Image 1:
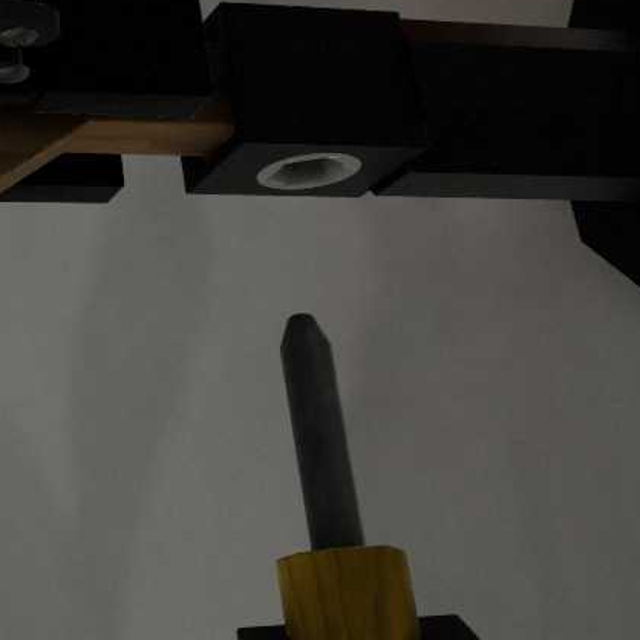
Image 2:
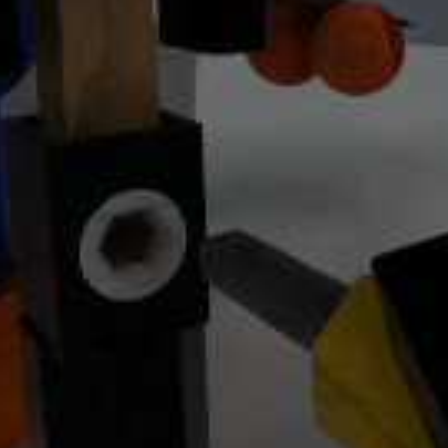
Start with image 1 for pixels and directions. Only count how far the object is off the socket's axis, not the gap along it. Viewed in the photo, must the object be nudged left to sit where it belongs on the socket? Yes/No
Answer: No

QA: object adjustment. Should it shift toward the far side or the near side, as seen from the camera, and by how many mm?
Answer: Far side, 3.1 mm

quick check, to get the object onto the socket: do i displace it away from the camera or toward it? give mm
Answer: away from the camera, 3.1 mm
